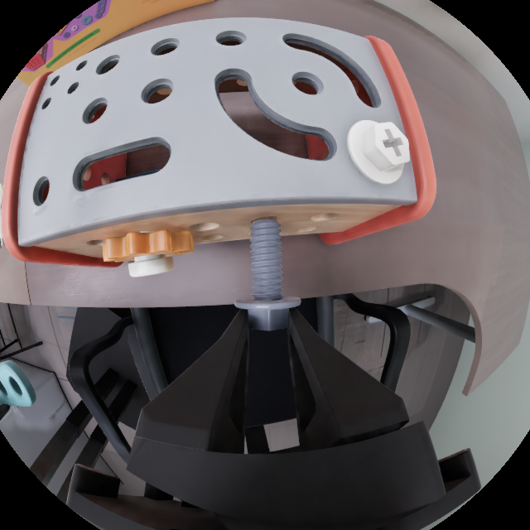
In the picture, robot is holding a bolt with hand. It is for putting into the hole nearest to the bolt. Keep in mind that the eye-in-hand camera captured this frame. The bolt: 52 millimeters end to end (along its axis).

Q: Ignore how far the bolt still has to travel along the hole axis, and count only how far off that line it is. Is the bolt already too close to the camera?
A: Yes

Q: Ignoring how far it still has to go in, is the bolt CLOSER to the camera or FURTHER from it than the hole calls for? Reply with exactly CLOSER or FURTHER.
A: CLOSER

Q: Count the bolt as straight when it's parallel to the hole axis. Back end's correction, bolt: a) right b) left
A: a
